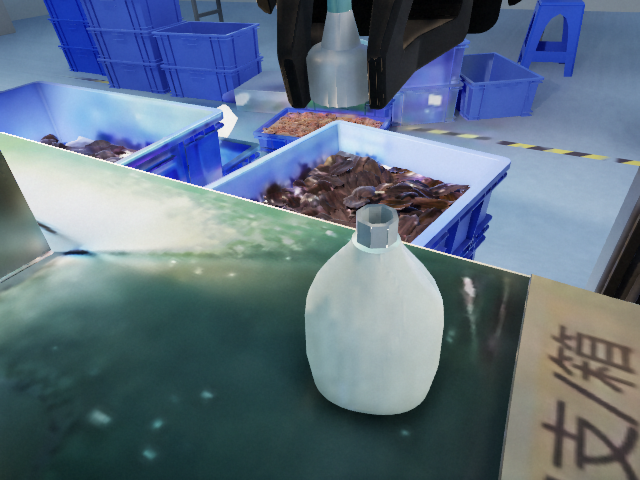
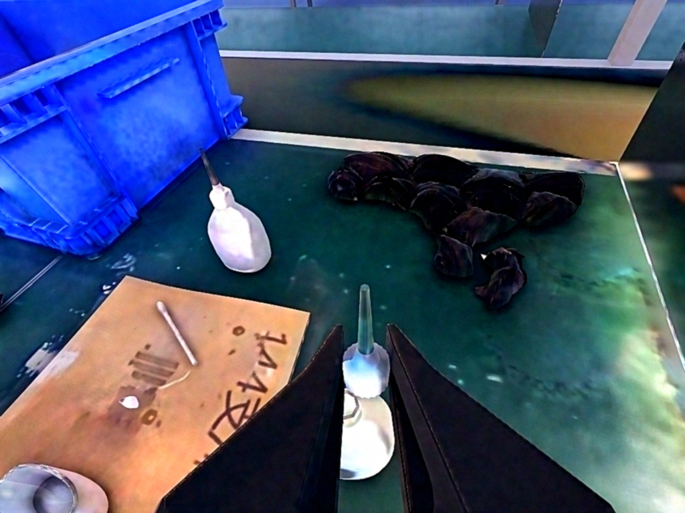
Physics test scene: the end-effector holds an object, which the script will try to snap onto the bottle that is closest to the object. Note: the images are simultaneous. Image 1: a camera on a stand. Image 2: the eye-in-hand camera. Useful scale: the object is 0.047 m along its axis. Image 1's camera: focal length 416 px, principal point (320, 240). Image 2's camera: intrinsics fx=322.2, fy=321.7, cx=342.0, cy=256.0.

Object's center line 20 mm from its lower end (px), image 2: (365, 344)
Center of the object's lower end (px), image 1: (343, 94)
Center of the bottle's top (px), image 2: (345, 404)

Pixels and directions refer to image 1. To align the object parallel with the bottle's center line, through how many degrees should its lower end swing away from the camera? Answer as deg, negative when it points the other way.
-5

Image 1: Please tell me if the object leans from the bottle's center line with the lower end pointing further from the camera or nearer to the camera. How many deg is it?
5° further
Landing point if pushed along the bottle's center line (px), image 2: (367, 405)
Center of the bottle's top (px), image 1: (377, 214)
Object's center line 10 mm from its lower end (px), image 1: (341, 51)
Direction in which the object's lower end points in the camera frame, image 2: [0.06, 0.73, 0.68]
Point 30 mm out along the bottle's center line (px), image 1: (381, 110)

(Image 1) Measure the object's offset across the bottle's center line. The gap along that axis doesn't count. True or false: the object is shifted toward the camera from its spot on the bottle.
False

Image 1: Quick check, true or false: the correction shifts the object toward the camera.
True
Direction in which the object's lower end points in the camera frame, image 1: [0.08, 0.74, 0.67]

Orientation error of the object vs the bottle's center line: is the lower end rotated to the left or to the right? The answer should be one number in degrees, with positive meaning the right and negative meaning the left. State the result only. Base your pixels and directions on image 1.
1
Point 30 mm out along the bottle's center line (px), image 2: (340, 378)
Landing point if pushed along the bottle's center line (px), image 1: (344, 211)
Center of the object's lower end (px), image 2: (366, 375)

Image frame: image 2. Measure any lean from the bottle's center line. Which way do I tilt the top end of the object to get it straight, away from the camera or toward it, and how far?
Toward the camera, 6 degrees

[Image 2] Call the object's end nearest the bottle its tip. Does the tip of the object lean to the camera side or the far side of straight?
It leans to the camera side, by 6°.
